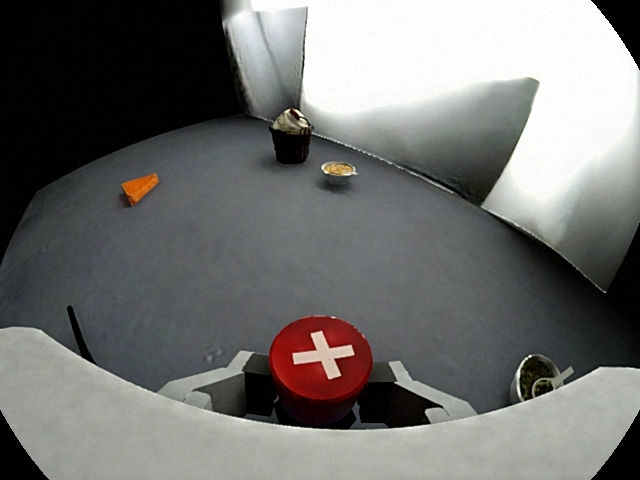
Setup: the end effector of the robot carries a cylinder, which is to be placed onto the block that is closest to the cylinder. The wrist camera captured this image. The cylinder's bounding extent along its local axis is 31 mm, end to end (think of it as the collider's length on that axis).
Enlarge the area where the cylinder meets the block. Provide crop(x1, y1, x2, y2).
crop(230, 300, 410, 480)
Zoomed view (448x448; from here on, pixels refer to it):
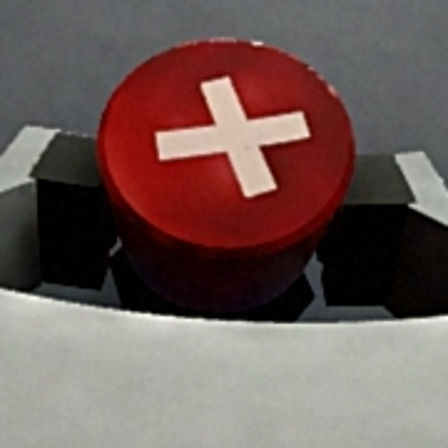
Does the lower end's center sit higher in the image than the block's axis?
Yes
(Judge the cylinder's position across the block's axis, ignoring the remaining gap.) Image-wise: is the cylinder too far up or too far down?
Too far up
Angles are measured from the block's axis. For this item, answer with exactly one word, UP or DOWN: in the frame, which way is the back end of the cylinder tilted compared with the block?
UP
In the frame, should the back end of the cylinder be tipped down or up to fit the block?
down
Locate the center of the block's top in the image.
[210, 280]
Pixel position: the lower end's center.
[218, 224]
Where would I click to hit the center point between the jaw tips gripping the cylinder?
[221, 184]
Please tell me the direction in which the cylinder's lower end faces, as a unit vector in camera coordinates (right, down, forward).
[-0.04, 0.82, 0.57]
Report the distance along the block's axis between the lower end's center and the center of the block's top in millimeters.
Unclear from nearly end-on: roughly 0 to 9 mm. A look from the side would settle it.
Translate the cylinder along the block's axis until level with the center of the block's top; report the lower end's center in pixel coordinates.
[218, 228]
